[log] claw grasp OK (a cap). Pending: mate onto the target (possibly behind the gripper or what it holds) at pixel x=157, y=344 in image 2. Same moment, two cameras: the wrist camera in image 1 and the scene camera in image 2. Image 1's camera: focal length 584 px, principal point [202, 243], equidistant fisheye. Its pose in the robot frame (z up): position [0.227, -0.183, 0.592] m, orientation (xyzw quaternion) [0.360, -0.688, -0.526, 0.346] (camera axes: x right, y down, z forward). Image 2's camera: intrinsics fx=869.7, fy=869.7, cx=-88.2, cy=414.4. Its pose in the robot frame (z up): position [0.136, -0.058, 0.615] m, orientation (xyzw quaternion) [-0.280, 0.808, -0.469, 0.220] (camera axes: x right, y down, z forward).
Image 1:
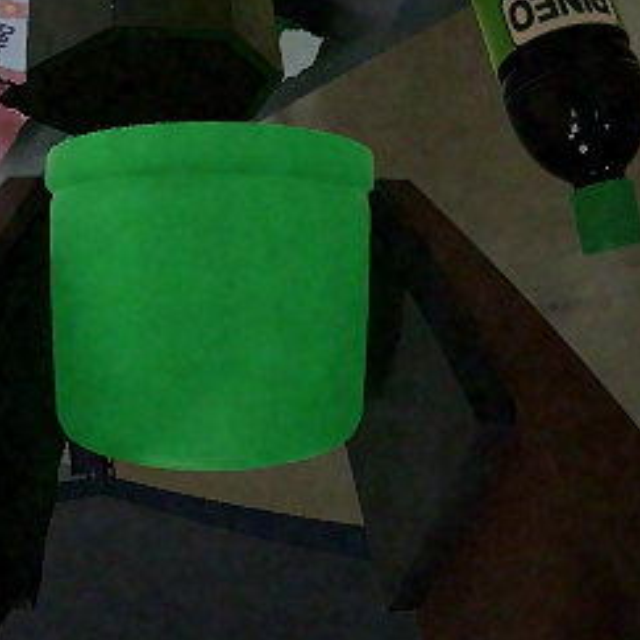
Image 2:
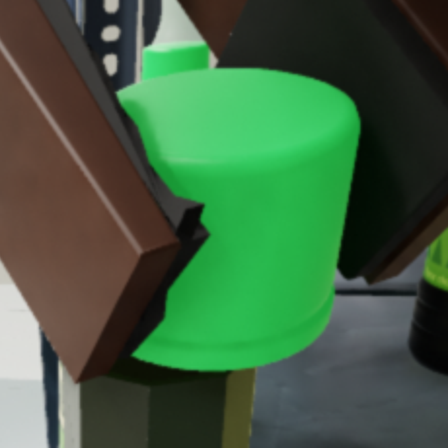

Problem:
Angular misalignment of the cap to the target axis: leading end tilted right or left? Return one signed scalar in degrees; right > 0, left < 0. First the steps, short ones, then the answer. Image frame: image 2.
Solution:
Leading end at [201, 301]
20 mm back along its center line: [216, 152]
If it were straight, that would be at [212, 141]
The difference has a component of 3.9 px right
At about 9.11 px/mm, that's 3.9 / 9.11 = 0.4 mm
Its back end leans asin(0.4 / 20) = 1° that way, so its leading end points left
=> -1
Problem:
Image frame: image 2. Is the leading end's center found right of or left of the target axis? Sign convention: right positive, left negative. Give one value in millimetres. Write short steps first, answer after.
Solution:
Leading end at [201, 301], target at [157, 344]
Gap along the axis ≈ 5.9 mm
Pushed straight on, it lands at [198, 343]
Its miss has a component of 41.6 px right
Scale that way ≈ 7.91 px/mm
Offset = 41.6 / 7.91 = 5.3 mm
=> +5.3
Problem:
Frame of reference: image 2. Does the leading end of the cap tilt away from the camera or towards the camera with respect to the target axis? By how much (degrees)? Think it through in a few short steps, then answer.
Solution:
If it were straight, the cap would be seen about 69° from end-on
It's seen about 58° from end-on
Its back end leans 69 - 58 = 11° towards the camera, so its leading end points away from the camera
=> Away, 11°
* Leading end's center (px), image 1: [209, 158]
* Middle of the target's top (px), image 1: [152, 97]
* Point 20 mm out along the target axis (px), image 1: [170, 312]
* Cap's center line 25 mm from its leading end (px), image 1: [209, 423]
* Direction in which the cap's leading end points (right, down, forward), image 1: [0.00, -1.00, 0.03]
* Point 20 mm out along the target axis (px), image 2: [163, 194]
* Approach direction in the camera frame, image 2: [0.09, 0.88, 0.46]
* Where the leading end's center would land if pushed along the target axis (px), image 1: [203, 102]
